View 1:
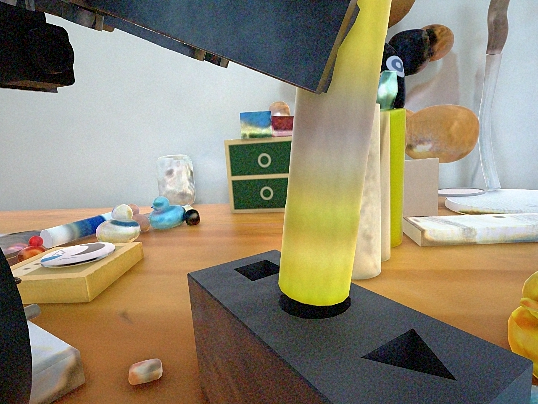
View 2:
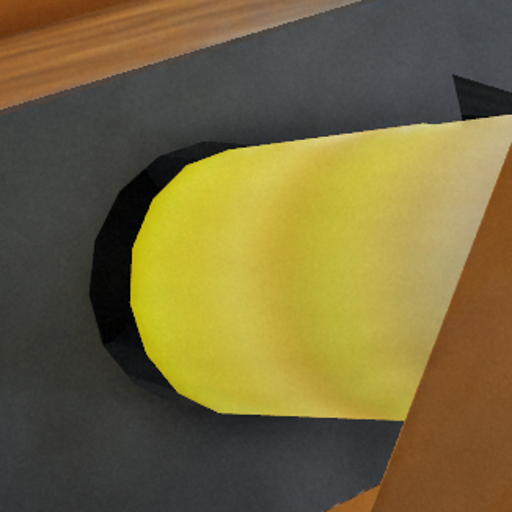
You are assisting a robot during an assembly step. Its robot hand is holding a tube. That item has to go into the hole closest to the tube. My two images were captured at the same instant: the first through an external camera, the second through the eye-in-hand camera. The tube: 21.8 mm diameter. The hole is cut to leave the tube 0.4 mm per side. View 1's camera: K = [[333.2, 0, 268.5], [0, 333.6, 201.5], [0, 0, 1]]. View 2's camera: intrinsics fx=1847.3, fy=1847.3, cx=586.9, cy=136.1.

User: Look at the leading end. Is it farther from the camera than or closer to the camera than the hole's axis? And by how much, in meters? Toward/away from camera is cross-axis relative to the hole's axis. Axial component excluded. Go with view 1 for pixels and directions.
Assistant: Closer, 0.0003 m
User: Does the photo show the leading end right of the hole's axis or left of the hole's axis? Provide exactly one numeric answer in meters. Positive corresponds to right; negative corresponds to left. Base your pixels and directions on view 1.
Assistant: -0.0001
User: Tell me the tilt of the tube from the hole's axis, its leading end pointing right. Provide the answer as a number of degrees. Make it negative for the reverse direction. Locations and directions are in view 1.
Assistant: -9
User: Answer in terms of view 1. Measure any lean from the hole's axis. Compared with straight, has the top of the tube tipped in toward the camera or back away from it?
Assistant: It has tipped 3 degrees in toward the camera.
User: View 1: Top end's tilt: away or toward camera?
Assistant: toward
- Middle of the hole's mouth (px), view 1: [314, 300]
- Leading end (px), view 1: [313, 287]
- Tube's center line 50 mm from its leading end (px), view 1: [332, 125]
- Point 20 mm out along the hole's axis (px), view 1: [311, 240]
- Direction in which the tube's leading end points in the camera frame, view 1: [-0.07, 0.97, 0.24]
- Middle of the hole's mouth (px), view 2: [215, 274]
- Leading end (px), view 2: [243, 281]
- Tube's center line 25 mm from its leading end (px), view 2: [435, 272]
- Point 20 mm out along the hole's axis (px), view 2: [339, 298]
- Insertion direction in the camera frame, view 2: [-0.64, -0.04, 0.77]
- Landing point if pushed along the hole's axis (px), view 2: [217, 276]
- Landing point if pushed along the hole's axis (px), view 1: [313, 300]
